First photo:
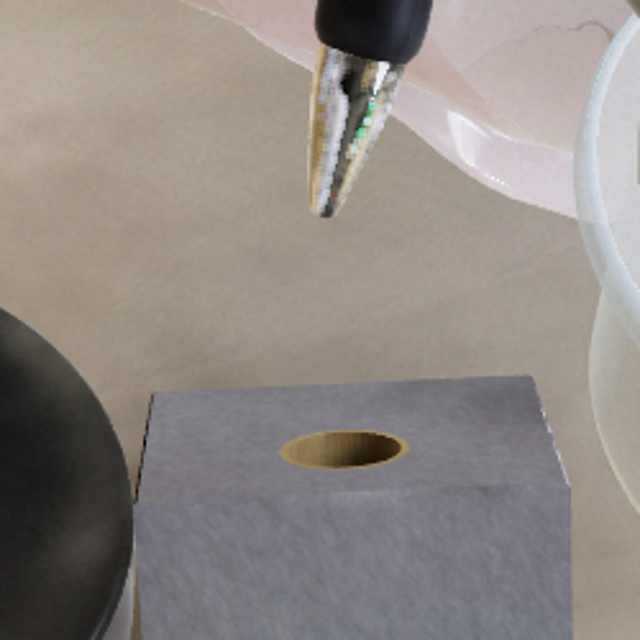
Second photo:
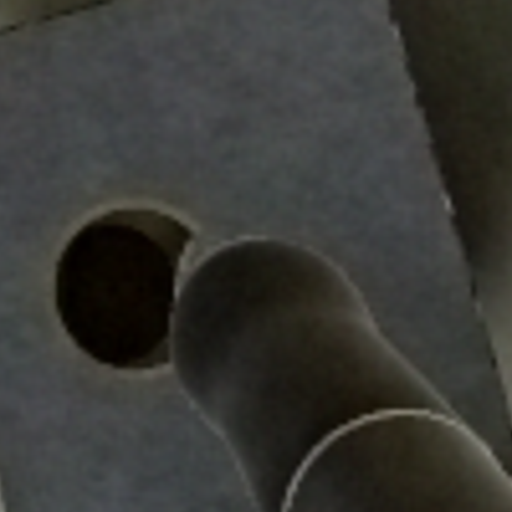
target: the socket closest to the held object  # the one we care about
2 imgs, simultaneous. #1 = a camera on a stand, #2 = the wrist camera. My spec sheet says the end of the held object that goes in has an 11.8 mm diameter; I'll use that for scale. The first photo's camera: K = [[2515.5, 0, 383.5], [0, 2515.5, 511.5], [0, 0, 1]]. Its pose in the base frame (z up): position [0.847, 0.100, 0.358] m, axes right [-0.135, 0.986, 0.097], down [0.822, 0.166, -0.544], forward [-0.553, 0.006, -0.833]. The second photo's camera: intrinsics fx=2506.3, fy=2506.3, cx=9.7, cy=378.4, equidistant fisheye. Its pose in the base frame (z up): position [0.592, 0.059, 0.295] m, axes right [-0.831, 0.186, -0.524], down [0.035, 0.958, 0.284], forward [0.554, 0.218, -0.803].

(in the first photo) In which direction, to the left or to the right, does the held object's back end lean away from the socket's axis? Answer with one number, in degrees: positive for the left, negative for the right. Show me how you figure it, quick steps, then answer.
Leading end at (321, 214)
10 mm back along its center line: (344, 124)
If it were straight, that would be at (317, 121)
The difference has a component of 26.9 px to the right
At about 9.51 px/mm, that's 26.9 / 9.51 = 2.8 mm
Its back end leans asin(2.8 / 10) = 16° that way, so its leading end points to the left
=> -16
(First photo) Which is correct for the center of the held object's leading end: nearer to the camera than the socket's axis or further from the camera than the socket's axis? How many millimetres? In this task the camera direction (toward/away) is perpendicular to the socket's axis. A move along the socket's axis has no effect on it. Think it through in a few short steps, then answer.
Leading end at (321, 214), socket at (344, 449)
Gap along the axis ≈ 25.4 mm
Pushed straight in, it lands at (332, 441)
Its miss has a component of 8.4 px further from the camera
Scale that way ≈ 2.81 px/mm
Offset = 8.4 / 2.81 = 3.0 mm
=> further, 3.0 mm
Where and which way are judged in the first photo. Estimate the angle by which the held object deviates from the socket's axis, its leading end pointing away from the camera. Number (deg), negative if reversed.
1
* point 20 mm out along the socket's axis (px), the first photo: (336, 270)
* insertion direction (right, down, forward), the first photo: [0.04, 0.94, 0.33]
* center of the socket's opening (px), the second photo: (135, 288)
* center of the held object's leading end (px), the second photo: (206, 251)
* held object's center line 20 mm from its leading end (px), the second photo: (264, 333)
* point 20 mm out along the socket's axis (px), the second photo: (161, 283)
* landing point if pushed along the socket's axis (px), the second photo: (167, 262)
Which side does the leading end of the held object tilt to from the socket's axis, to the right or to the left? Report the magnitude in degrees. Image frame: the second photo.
left, 3 degrees
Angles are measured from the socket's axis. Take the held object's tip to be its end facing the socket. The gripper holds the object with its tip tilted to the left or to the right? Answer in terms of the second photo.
The tip is tilted to the left.
